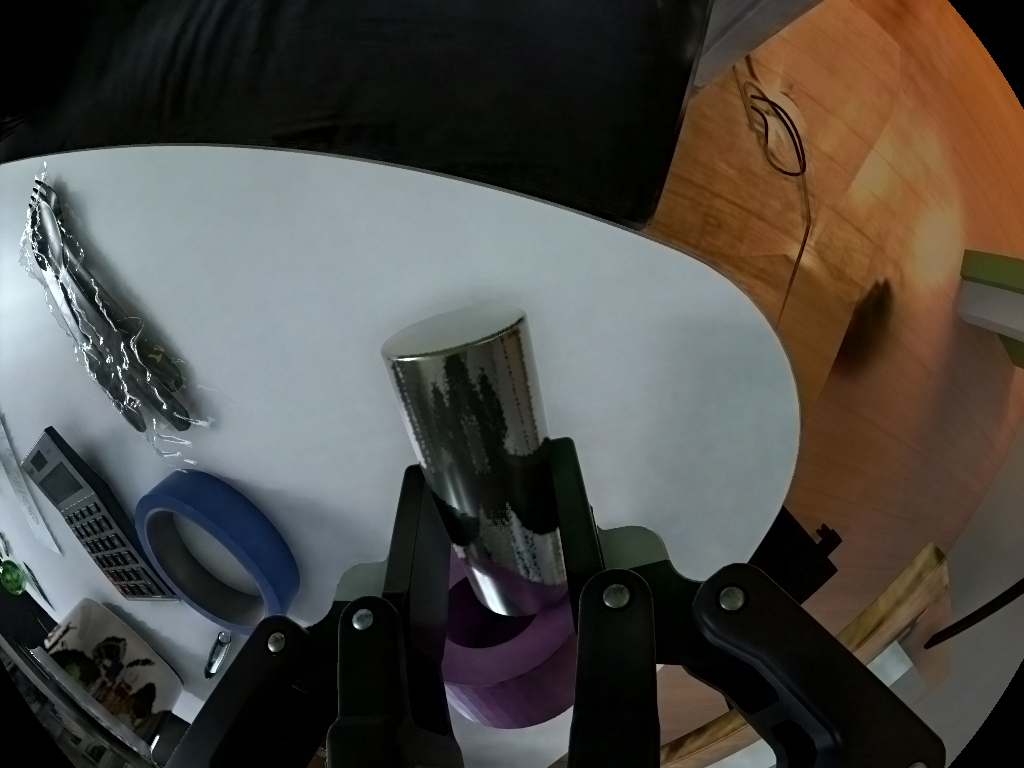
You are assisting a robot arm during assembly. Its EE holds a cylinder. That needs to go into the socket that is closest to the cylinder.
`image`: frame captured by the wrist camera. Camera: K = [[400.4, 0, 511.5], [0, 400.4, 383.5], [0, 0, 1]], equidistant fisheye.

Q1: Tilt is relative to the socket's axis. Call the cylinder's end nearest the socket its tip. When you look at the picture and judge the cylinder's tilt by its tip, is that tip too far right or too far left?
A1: The tip is too far left.
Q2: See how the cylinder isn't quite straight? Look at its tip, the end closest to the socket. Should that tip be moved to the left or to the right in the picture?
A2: Right
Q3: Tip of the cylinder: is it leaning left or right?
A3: Left.
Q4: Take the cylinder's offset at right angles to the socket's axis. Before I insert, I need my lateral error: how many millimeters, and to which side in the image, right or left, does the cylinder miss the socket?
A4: 13.8 mm, right
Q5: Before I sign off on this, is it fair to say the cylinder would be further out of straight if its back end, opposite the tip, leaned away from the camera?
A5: No
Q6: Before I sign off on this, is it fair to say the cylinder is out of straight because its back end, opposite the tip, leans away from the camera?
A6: No
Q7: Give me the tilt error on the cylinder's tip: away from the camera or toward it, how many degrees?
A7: Away from the camera, 7°
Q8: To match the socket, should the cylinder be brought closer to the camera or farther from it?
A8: Closer
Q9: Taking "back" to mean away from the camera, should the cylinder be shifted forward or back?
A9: forward
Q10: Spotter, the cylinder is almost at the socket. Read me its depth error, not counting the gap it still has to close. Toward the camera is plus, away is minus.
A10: -2.7 mm
